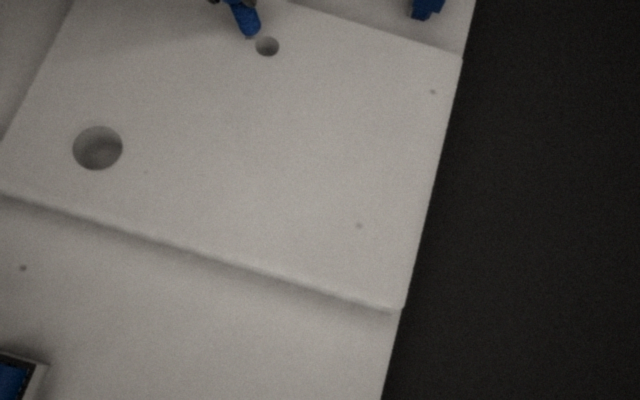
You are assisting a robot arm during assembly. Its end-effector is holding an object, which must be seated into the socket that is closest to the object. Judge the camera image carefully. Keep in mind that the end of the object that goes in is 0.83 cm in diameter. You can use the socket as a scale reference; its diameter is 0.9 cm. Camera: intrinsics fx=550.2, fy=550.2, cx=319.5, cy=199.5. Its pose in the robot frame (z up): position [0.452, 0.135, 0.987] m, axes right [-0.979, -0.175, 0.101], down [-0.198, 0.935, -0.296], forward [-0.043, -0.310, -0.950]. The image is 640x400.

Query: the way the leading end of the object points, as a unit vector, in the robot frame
[-0.26, 0.02, -0.96]
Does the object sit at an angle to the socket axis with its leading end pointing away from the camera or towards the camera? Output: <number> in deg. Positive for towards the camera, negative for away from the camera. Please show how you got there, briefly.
Leading end at x=250, y=27
10 mm back along its center line: x=243, y=9
If it were straight, that would be at x=250, y=10
The difference has a component of 1.8 px away from the camera
At about 2.34 px/mm, that's 1.8 / 2.34 = 0.8 mm
Its top leans asin(0.8 / 10) = 5° that way, so its leading end points towards the camera
=> 5
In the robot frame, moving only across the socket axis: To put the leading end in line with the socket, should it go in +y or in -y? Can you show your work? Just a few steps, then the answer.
Move right ≈ 6.2 mm, along [-0.98, -0.21, 0.00]
Move away from the camera ≈ -5.9 mm, along [0.21, -0.98, 0.00]
y: 6.2 × -0.21 + -5.9 × -0.98 = 4.5 mm
=> +y
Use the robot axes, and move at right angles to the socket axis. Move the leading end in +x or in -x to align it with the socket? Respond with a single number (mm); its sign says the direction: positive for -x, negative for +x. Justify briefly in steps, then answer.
Move right ≈ 6.2 mm, along [-0.98, -0.21, 0.00]
Move away from the camera ≈ -5.9 mm, along [0.21, -0.98, 0.00]
x: 6.2 × -0.98 + -5.9 × 0.21 = -7.3 mm
=> 7.3
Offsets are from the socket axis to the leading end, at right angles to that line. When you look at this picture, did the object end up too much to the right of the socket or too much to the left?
left
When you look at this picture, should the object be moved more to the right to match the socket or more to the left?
right
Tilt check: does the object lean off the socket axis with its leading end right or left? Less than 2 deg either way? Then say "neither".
Right
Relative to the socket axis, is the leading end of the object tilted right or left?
Right
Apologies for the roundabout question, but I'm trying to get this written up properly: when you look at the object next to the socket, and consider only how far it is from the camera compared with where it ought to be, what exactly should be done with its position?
Move it closer to the camera
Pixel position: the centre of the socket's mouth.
x=267, y=46
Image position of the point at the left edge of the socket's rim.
x=255, y=45
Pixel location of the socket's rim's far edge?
x=267, y=35
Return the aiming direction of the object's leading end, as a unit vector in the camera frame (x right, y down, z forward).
[0.16, 0.36, 0.92]
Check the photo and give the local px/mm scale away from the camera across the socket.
2.3
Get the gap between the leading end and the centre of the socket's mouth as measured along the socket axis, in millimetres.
3.5
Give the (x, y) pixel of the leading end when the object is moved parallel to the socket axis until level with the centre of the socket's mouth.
x=251, y=32
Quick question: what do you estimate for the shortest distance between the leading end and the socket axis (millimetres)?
8.5
